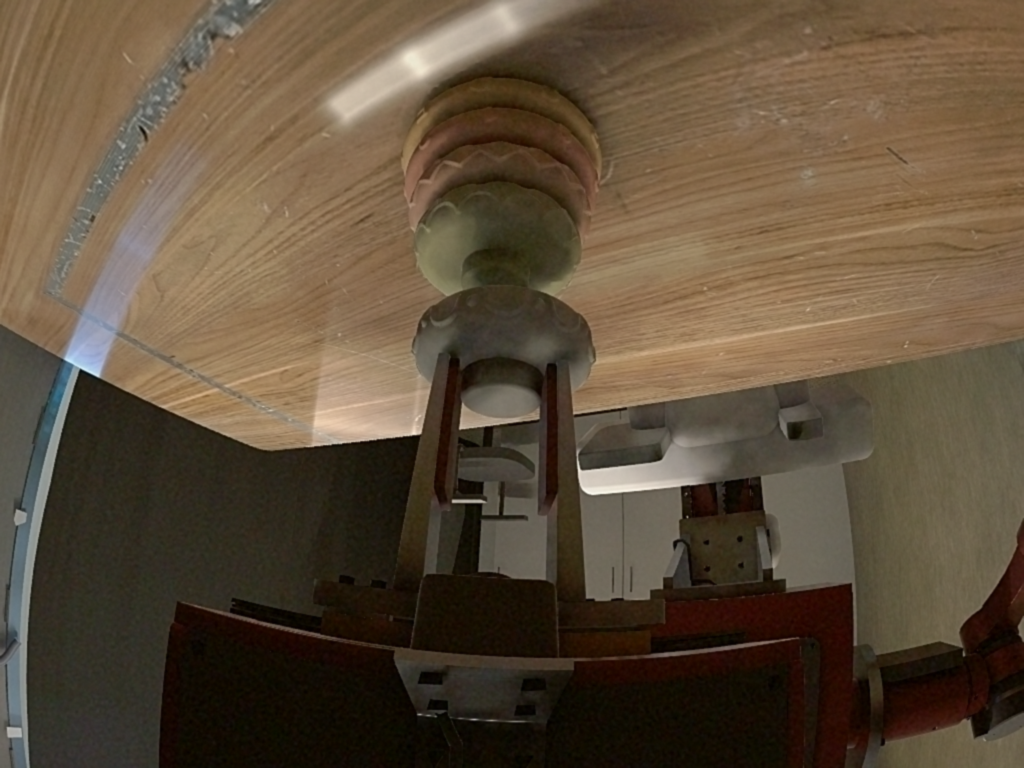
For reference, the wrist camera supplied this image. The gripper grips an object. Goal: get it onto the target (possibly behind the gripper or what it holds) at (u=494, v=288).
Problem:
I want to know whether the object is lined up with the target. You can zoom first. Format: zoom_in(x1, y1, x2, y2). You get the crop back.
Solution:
zoom_in(380, 270, 600, 490)
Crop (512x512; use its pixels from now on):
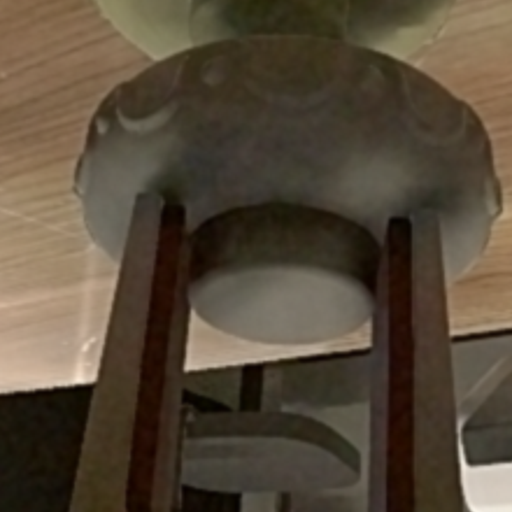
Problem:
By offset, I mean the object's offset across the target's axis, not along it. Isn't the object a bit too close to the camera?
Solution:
Yes
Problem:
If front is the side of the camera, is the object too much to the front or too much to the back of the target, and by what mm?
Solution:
Too much to the front, 4.8 mm.
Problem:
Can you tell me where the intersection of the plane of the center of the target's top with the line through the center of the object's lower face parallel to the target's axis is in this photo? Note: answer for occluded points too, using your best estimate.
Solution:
(298, 27)
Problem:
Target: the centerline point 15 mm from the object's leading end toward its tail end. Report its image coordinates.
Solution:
(285, 235)
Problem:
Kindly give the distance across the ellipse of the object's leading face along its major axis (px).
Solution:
371
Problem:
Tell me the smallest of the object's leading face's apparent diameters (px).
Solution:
213
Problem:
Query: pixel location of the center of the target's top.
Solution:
(265, 42)
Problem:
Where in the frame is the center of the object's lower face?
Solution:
(290, 148)
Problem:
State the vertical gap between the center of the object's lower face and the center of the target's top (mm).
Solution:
22.6
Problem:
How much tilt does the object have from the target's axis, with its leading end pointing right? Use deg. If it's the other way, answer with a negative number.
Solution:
0
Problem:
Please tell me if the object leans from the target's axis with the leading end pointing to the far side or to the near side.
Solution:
Far side
